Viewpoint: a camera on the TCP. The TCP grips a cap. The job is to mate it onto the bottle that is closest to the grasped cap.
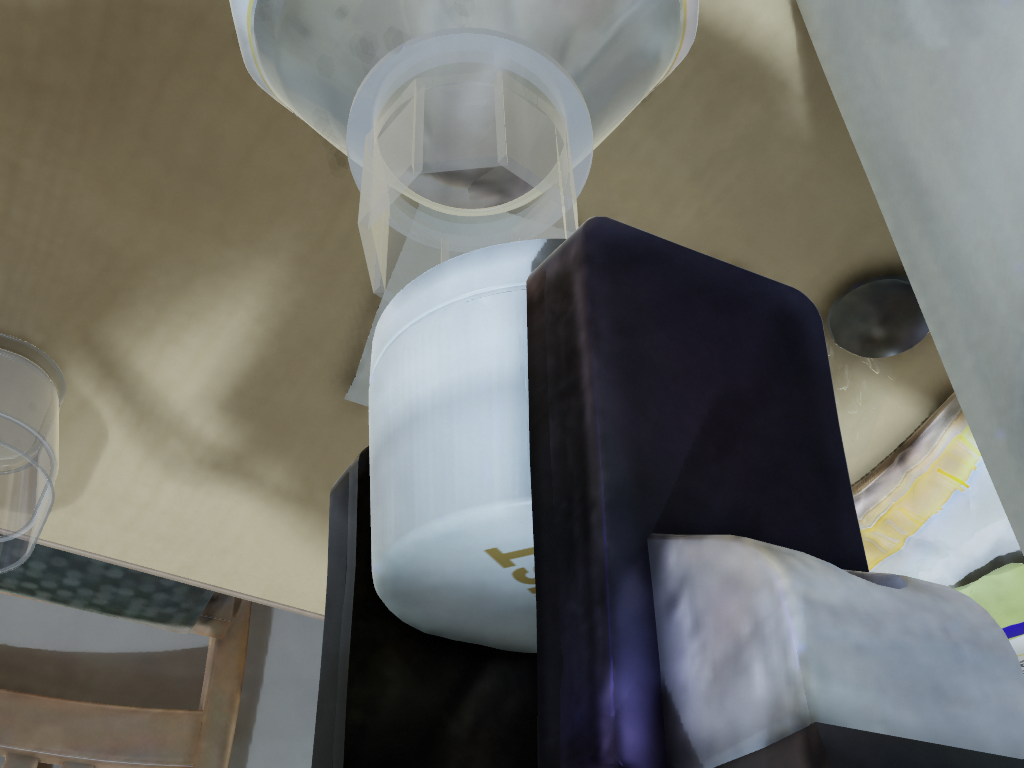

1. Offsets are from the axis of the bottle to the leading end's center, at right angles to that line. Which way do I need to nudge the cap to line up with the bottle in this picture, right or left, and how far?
Left, 6.9 mm

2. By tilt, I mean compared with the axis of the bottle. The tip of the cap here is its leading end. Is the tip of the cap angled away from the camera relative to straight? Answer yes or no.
no

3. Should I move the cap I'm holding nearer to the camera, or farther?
I should move it farther.
